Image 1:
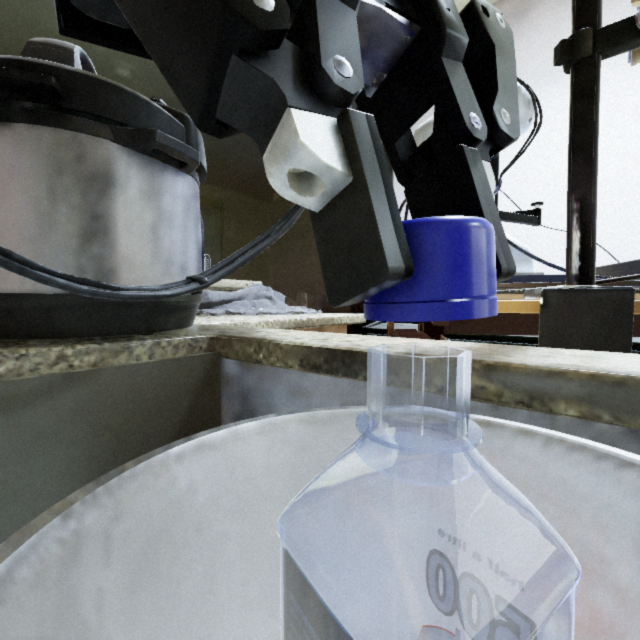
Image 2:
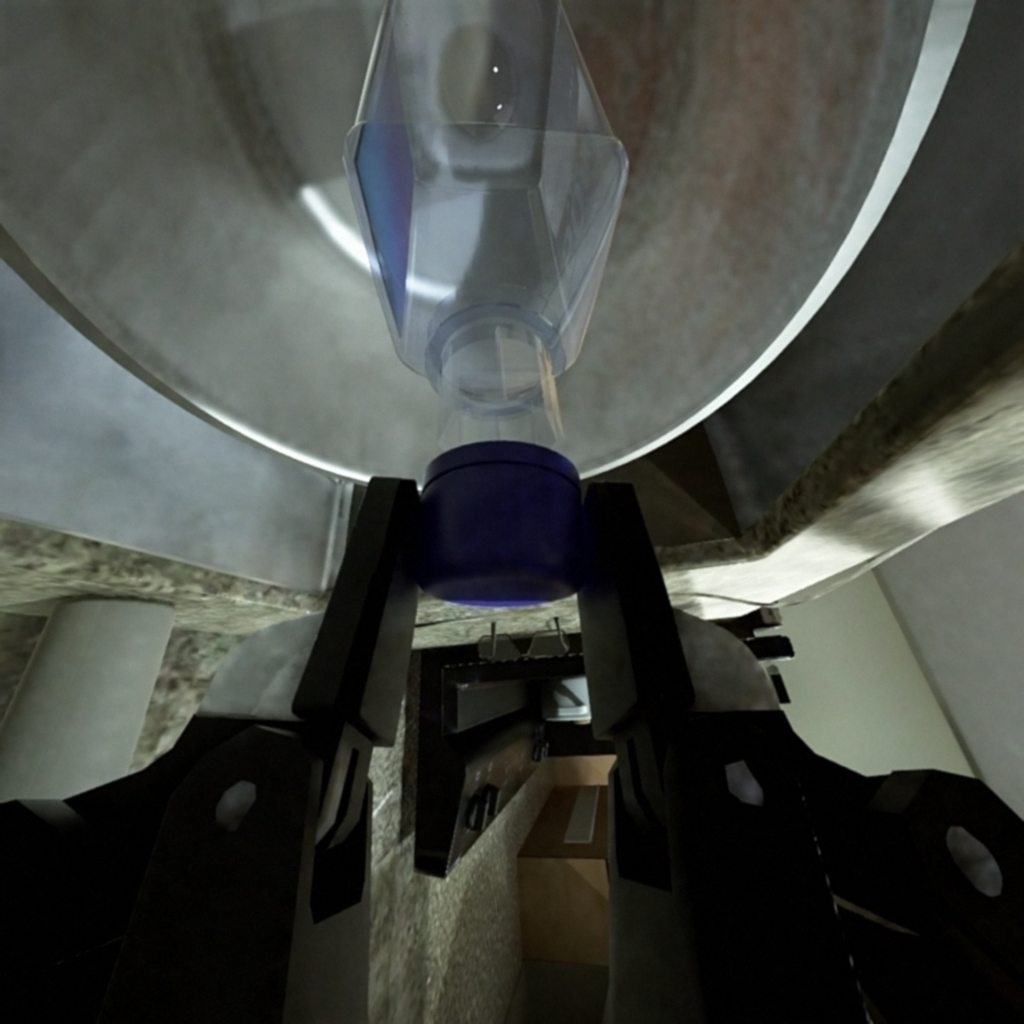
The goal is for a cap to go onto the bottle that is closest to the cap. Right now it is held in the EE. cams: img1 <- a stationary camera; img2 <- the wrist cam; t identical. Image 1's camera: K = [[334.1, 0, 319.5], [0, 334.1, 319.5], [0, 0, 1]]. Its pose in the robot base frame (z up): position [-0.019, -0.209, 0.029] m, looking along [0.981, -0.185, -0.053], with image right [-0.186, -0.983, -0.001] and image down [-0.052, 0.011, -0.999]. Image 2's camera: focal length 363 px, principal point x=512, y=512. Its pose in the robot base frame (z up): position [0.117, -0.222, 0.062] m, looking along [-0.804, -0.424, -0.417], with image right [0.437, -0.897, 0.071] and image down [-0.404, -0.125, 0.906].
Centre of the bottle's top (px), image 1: x=418, y=349
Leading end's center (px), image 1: x=426, y=315
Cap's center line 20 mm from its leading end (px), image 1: x=424, y=235
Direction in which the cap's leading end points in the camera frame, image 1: [0.06, 1.00, 0.08]
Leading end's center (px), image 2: x=501, y=487
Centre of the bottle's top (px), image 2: x=501, y=442
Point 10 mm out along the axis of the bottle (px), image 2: x=504, y=484
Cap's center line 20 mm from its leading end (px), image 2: x=501, y=583
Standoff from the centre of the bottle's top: 8.9 mm
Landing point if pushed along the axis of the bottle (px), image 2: x=499, y=450
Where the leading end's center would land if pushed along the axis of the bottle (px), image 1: x=426, y=350
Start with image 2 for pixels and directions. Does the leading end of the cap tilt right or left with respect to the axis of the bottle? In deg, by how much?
Right, 3°
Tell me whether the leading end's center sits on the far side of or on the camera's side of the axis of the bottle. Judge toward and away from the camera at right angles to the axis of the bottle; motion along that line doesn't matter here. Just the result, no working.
Far side
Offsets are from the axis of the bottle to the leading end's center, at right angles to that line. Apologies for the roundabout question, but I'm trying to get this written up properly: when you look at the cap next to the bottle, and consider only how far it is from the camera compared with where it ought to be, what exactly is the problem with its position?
It's too far from the camera
